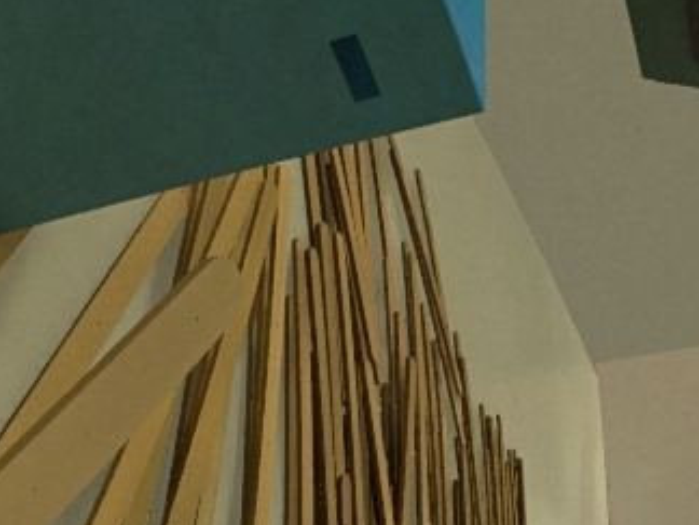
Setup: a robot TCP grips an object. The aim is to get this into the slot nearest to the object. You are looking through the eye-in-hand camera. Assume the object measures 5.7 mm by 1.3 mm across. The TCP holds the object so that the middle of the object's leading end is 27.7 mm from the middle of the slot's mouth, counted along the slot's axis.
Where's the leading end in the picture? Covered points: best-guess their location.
(233, 273)
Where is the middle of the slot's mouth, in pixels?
(355, 68)
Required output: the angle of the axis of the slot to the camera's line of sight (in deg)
27°
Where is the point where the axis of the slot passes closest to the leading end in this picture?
(312, 222)
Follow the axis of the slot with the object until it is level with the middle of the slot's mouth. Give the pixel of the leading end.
(293, 116)
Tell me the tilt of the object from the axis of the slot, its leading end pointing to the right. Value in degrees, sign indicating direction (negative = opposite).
14
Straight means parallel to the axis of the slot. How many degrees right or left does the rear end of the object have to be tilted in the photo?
14° right.
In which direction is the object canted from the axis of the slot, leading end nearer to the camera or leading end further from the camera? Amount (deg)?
further, 3°
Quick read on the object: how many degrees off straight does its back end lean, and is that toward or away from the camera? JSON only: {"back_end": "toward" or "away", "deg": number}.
{"back_end": "toward", "deg": 3}
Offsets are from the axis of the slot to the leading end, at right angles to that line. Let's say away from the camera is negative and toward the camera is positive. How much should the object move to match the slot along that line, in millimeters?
+8.0 mm
